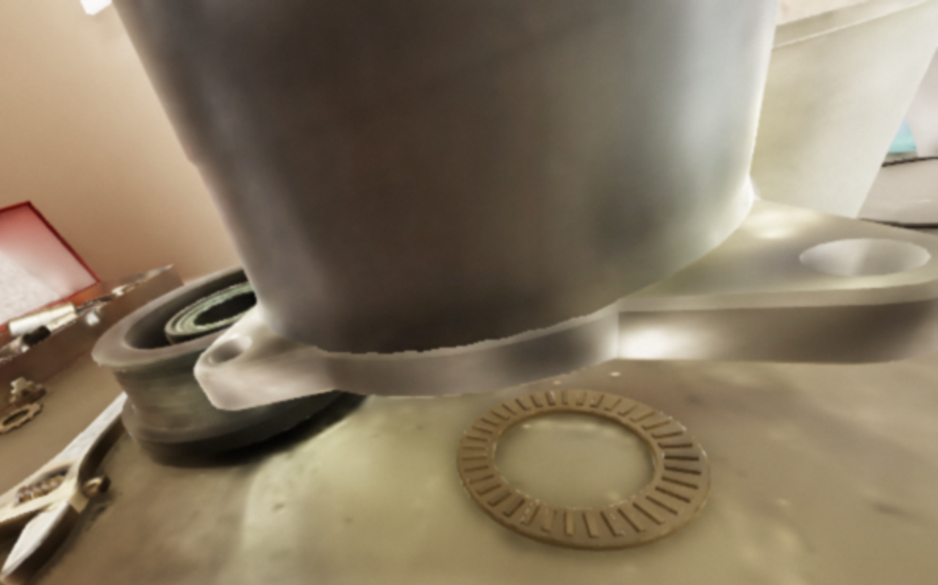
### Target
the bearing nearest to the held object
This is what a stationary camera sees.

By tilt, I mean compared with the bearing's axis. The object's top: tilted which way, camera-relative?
Toward the camera.
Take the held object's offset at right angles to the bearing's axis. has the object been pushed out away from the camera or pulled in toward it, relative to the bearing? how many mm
pushed out away from the camera, 15.0 mm
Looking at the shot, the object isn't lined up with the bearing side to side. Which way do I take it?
Right
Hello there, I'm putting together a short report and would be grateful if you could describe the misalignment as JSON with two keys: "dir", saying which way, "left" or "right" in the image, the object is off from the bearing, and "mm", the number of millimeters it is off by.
{"dir": "left", "mm": 20.8}
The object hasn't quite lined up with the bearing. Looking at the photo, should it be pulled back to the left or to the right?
It should be pulled back to the right.
